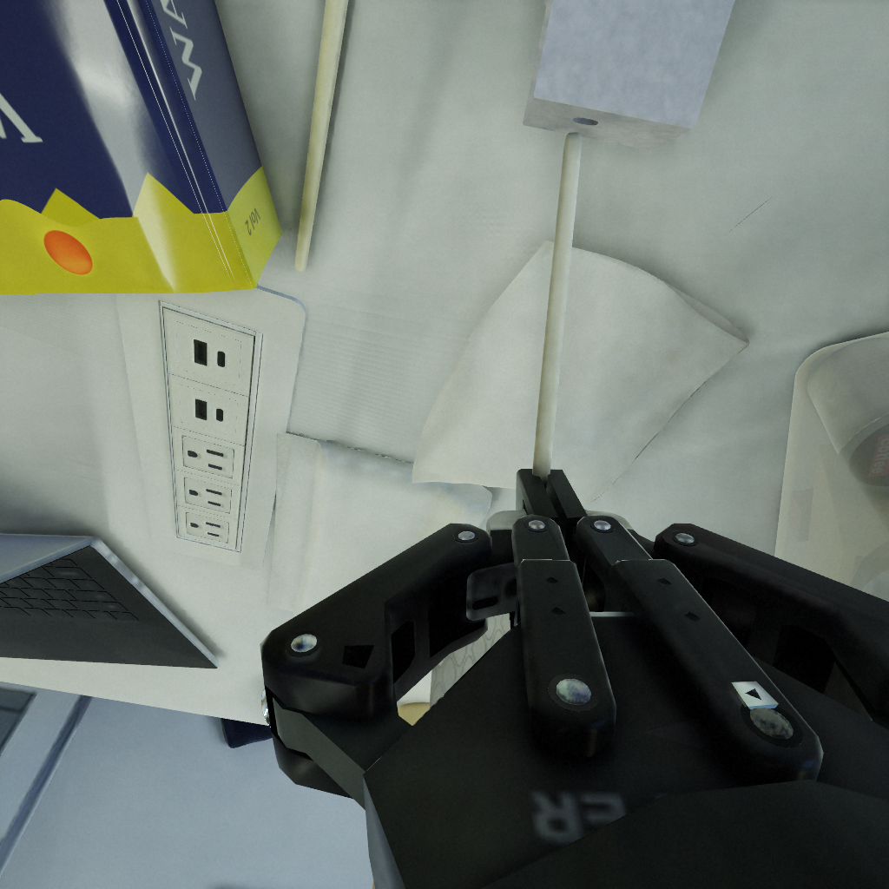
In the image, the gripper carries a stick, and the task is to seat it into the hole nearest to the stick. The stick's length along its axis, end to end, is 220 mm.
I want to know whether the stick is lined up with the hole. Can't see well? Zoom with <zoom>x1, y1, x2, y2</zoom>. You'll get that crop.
<zoom>520, 90, 650, 220</zoom>
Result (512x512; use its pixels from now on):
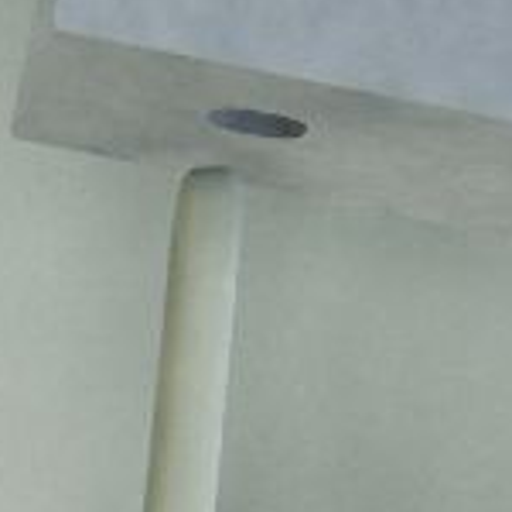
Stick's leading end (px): [211, 168]
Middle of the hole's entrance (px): [257, 123]
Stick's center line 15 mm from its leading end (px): [186, 438]
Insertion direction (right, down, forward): [0.18, -0.91, -0.37]
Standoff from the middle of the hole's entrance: 2 mm
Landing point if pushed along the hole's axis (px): [218, 138]
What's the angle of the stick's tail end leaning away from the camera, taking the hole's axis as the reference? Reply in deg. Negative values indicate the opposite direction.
6
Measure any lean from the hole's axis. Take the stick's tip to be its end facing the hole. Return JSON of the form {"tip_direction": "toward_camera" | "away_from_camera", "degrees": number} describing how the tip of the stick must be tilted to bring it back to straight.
{"tip_direction": "away_from_camera", "degrees": 6}
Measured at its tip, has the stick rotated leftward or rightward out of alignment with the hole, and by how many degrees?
Leftward, 9°
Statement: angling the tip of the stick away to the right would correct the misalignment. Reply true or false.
true
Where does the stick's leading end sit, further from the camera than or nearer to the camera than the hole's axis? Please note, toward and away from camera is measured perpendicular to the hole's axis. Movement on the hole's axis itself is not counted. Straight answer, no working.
Further
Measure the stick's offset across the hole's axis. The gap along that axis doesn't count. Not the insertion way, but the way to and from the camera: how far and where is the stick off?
5 mm too far from the camera
